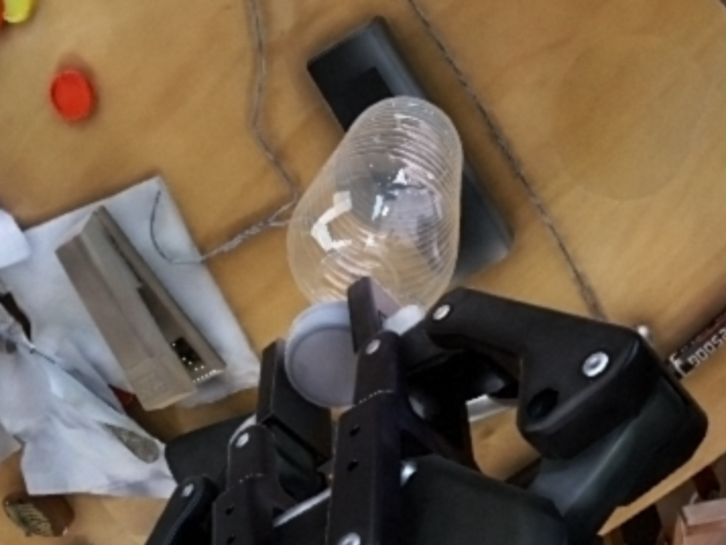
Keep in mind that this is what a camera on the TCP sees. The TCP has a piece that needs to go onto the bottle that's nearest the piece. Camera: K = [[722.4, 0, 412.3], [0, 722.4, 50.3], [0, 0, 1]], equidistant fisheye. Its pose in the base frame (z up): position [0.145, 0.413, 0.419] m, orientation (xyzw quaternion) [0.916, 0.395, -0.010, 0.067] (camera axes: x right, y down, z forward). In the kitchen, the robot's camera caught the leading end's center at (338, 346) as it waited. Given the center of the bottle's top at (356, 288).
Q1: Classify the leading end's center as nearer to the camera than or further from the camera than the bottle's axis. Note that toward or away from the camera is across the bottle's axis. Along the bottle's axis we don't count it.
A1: Further
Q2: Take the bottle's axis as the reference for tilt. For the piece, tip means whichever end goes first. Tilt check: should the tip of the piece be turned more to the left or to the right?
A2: right
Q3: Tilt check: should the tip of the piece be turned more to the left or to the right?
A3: right
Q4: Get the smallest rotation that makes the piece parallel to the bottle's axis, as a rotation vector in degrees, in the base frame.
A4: [7, -2, 0]
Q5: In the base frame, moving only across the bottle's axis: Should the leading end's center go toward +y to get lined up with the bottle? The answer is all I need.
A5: Yes
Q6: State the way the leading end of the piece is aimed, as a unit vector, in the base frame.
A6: [-0.03, -0.12, -0.99]
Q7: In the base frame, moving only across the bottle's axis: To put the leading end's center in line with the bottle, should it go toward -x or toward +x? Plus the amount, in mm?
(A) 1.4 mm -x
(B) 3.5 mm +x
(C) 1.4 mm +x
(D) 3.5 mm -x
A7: A
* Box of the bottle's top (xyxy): [313, 248, 399, 325]
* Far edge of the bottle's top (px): (344, 324)
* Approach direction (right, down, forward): [0.07, -0.12, 0.99]
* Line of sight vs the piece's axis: 27°
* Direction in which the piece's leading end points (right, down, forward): [-0.04, -0.05, 1.00]
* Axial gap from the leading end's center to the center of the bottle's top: 33.9 mm
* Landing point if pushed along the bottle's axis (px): (356, 294)
